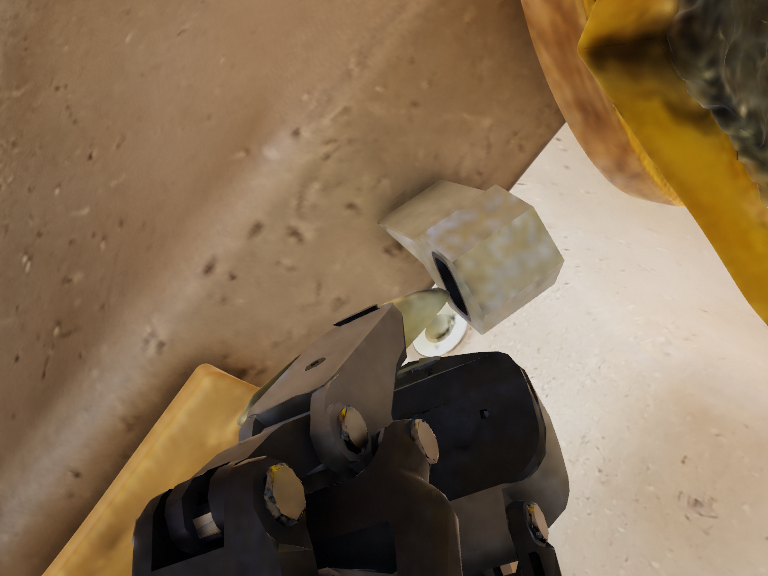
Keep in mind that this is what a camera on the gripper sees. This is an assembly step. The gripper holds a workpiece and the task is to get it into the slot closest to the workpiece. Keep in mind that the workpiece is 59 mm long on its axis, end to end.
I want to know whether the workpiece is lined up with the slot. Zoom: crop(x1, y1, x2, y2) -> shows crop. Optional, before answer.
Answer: crop(390, 210, 520, 340)
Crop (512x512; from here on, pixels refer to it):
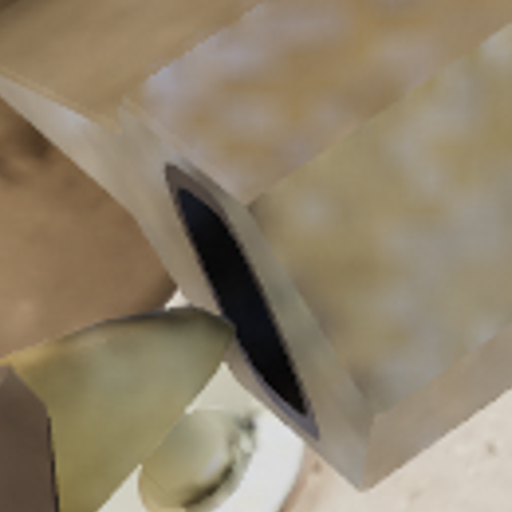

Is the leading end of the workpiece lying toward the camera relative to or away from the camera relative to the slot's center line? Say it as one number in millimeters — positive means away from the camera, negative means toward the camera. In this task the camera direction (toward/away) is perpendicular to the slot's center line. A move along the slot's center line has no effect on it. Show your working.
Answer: Leading end at (229, 317), slot at (240, 300)
Gap along the axis ≈ 0.6 mm
Pushed straight in, it lands at (237, 311)
Its miss has a component of 9.1 px away from the camera
Scale that way ≈ 3.83 px/mm
Offset = 9.1 / 3.83 = 2.4 mm
Final answer: 2.4
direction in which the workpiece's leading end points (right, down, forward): [0.82, -0.55, 0.15]
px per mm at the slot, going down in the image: 16.3
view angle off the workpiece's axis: 77 degrees
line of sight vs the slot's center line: 76 degrees
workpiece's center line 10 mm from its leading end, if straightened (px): (99, 406)
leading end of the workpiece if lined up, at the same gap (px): (232, 306)
